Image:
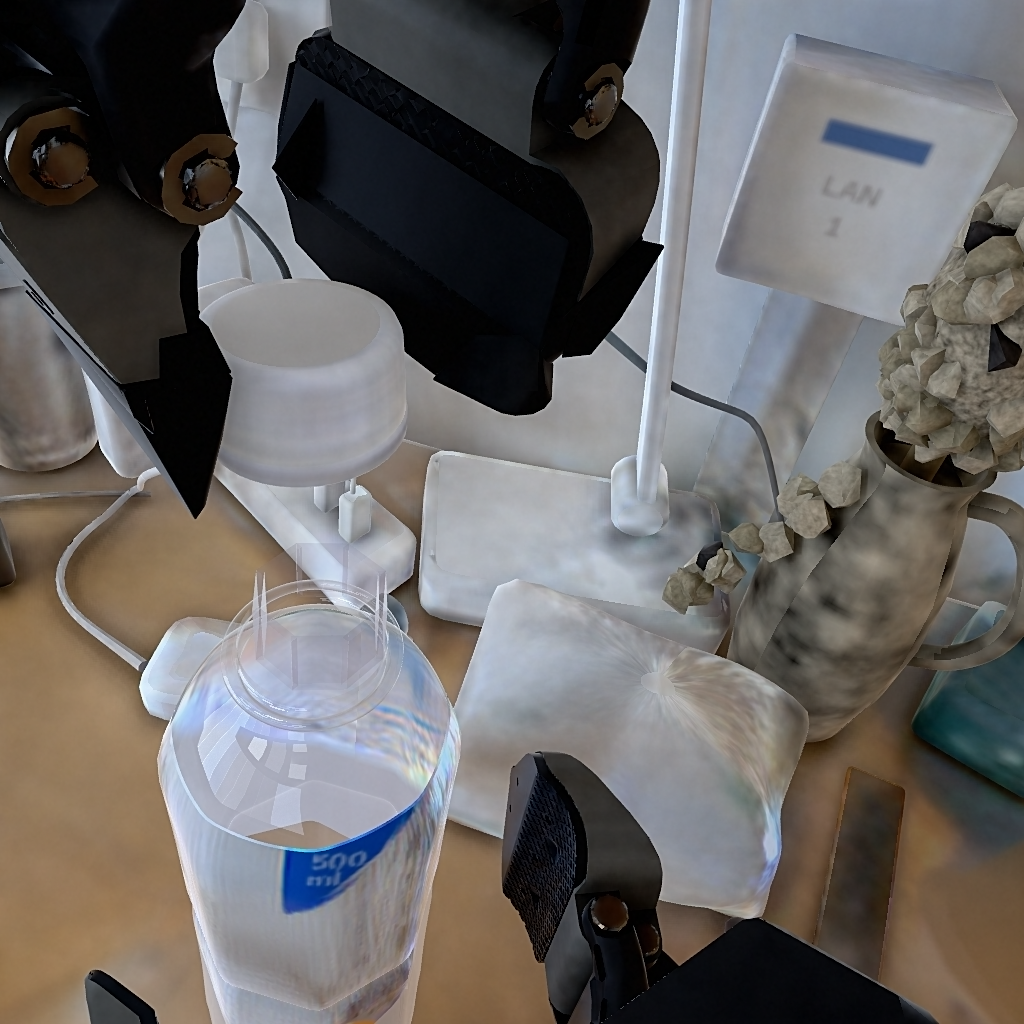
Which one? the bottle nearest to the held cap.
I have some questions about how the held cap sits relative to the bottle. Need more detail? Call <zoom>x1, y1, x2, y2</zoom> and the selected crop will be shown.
<zoom>30, 320, 490, 780</zoom>
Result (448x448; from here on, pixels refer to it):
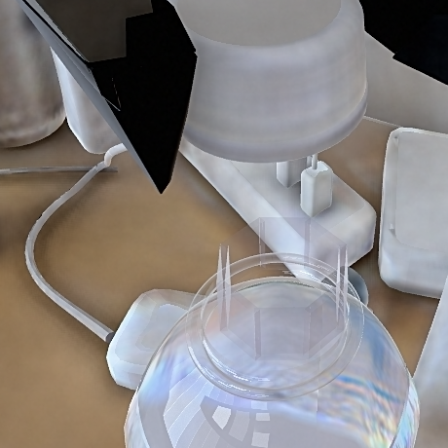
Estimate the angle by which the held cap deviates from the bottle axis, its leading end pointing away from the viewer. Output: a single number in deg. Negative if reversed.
-2.9
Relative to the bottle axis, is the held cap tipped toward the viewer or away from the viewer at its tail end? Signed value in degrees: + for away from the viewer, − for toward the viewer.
2.9
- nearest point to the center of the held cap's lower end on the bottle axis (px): (284, 112)
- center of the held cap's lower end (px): (270, 102)
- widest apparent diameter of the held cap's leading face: 198 px
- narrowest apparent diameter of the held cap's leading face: 115 px
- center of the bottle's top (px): (283, 263)
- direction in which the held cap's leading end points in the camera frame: [-0.07, 0.75, 0.66]
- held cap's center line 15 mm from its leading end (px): (261, 17)
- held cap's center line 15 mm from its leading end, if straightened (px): (269, 20)
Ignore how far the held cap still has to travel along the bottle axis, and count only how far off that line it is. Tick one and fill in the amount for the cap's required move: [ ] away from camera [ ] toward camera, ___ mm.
Toward camera, 2.3 mm
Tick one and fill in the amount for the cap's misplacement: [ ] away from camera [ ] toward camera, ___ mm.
Away from camera, 2.3 mm
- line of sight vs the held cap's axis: 53.9°
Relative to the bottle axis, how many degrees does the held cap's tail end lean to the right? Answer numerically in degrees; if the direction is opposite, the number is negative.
-4.2
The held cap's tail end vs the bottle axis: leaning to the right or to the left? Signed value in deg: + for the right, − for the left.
-4.2
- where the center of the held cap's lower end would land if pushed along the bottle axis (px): (271, 253)
